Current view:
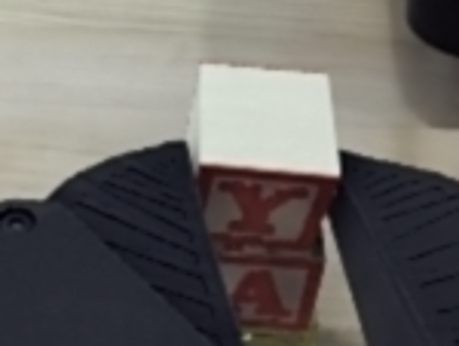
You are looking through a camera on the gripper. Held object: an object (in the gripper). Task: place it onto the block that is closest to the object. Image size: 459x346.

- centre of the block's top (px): [259, 207]
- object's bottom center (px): [244, 193]
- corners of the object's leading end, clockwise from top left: [184, 139], [300, 150], [309, 252], [182, 240]
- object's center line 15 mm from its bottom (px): [255, 155]
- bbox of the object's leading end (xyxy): [182, 139, 309, 252]
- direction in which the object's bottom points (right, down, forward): [-0.02, 0.66, 0.75]
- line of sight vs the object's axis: 37.2 degrees
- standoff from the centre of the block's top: 3.1 mm
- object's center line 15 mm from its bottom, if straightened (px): [250, 150]
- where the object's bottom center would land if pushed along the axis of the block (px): [242, 202]
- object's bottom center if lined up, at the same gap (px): [261, 199]
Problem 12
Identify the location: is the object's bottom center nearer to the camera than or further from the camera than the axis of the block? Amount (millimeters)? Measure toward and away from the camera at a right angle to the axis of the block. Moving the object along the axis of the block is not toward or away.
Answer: further, 0.7 mm
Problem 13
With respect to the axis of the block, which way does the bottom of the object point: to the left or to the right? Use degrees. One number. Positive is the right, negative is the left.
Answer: -4.6
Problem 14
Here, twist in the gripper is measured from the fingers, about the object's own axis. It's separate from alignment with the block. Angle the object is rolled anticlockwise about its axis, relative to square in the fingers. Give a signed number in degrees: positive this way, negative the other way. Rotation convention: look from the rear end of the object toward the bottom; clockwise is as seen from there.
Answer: -4.4
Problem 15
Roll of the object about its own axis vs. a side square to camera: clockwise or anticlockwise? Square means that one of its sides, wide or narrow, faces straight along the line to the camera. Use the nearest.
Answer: anticlockwise
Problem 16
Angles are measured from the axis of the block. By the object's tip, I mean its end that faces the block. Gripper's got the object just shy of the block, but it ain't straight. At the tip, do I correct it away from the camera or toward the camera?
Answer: Toward
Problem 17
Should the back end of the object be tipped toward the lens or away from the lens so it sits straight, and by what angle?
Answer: Away from the lens, 4.5°
